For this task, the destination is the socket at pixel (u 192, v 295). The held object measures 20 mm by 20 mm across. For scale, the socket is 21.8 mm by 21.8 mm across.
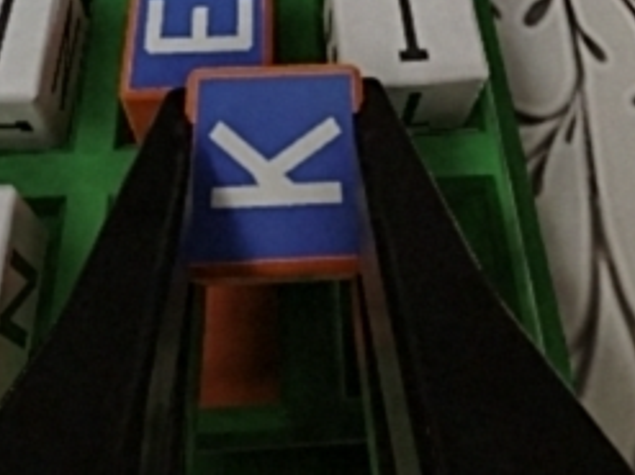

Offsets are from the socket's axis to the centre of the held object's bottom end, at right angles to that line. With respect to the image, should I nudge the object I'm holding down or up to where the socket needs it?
down
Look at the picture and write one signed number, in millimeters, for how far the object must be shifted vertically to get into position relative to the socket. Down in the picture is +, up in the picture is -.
+10.0 mm
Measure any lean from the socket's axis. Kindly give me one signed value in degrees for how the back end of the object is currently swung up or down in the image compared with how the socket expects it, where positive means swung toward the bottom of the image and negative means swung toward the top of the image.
+7°
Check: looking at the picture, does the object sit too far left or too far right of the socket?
Too far right
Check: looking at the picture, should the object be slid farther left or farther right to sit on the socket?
Farther left
